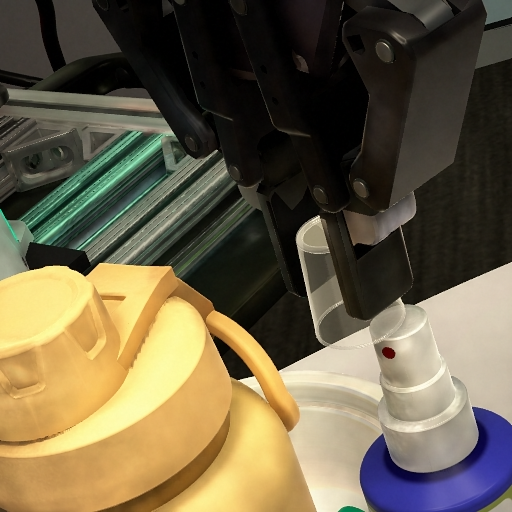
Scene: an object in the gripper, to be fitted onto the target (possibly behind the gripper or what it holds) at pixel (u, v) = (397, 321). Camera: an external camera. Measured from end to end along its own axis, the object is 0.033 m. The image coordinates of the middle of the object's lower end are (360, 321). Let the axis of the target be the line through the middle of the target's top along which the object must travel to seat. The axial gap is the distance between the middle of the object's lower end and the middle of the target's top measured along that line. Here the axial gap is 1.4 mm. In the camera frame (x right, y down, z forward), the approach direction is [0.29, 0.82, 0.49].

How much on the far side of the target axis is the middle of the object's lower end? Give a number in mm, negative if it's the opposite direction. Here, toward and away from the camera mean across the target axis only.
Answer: 3.3

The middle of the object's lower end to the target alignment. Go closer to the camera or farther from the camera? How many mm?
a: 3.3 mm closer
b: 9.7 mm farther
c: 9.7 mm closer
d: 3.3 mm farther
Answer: a

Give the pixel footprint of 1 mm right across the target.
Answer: 3.4

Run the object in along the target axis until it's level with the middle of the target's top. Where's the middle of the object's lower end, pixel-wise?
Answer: (361, 325)
